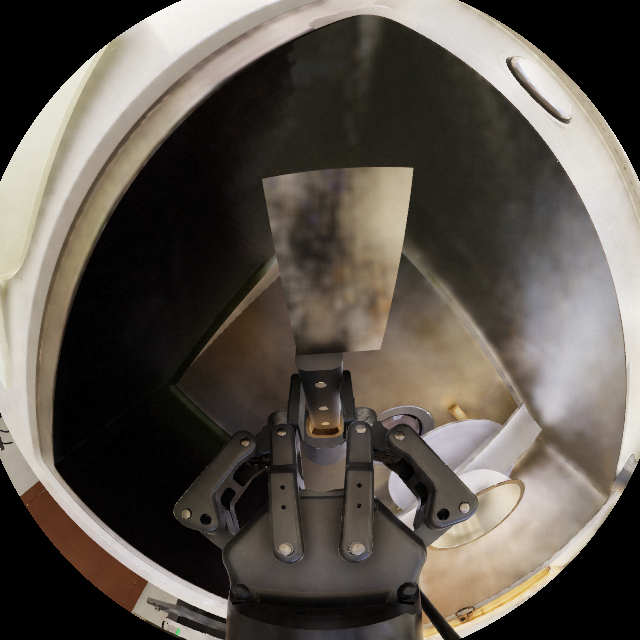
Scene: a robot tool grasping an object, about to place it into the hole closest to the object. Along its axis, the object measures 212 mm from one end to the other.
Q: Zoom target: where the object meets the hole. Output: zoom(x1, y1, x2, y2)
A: zoom(250, 330, 380, 460)
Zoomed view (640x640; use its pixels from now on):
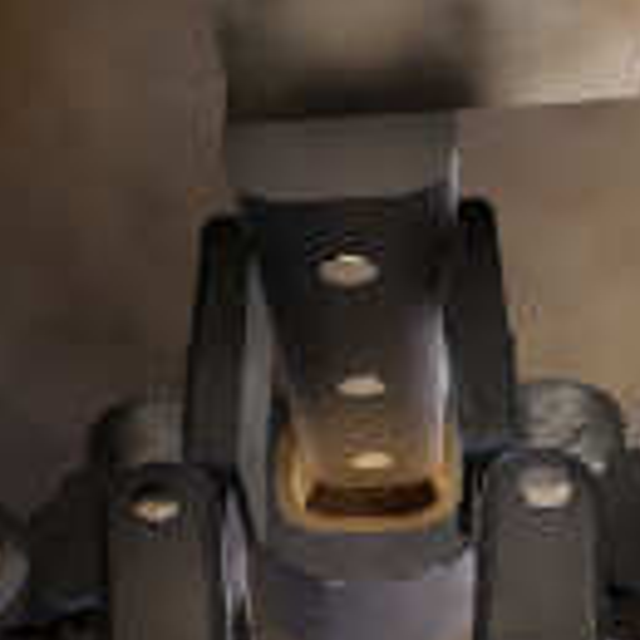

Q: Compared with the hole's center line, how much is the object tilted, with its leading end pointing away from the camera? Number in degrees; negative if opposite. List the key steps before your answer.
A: Leading end at x=373, y=438
50 mm back along its center line: x=360, y=344
If it were straight, that would be at x=362, y=280
The difference has a component of 58.3 px nearer to the camera
At about 4.79 px/mm, that's 58.3 / 4.79 = 12.2 mm
Its back end leans asin(12.2 / 50) = 14° that way, so its leading end points further from the camera
So: 14

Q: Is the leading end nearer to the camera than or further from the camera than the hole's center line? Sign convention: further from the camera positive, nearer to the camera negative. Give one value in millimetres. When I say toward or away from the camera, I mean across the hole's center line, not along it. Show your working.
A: Leading end at x=373, y=438, hole at x=367, y=467
Gap along the axis ≈ 4.6 mm
Pushed straight in, it lands at x=374, y=450
Its miss has a component of 16.5 px further from the camera
Scale that way ≈ 4.2 px/mm
Offset = 16.5 / 4.2 = 3.9 mm
So: 3.9
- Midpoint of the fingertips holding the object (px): x=352, y=256
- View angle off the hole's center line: 30 degrees
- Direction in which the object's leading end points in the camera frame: [0.06, 0.66, 0.75]
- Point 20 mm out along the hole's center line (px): x=363, y=413
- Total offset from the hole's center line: 4.2 mm
